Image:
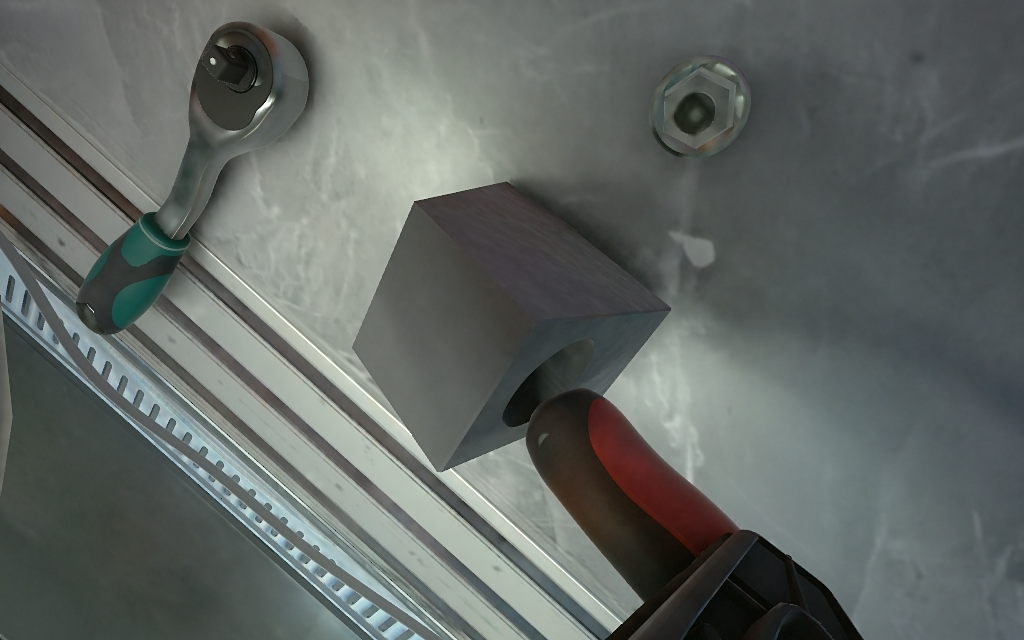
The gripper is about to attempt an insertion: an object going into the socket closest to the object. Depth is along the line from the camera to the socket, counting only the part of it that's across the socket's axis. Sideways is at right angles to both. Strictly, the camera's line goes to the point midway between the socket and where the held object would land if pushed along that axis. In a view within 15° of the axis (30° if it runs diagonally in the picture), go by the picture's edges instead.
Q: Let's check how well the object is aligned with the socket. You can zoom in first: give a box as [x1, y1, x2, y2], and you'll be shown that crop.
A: [370, 270, 690, 590]
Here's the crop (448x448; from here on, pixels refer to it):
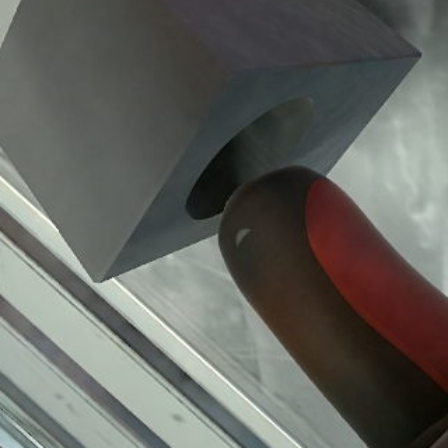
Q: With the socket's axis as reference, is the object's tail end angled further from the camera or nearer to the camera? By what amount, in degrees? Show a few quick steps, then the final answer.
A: If it were straight, the object would be seen about 73° from end-on
It's seen about 75° from end-on
Its tail end leans 75 - 73 = 2° further from the camera, so its leading end points nearer to the camera
Answer: 2° further
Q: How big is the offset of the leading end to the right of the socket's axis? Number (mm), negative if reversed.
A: -3.6
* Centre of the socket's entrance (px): x=252, y=160
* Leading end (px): x=246, y=190
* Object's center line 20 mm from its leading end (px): x=346, y=301
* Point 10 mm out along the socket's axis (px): x=299, y=210
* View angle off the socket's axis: 72°
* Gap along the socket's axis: 2.6 mm
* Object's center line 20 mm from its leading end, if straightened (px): x=346, y=301
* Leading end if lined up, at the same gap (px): x=264, y=173
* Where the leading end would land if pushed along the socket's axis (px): x=234, y=177
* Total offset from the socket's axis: 3.6 mm
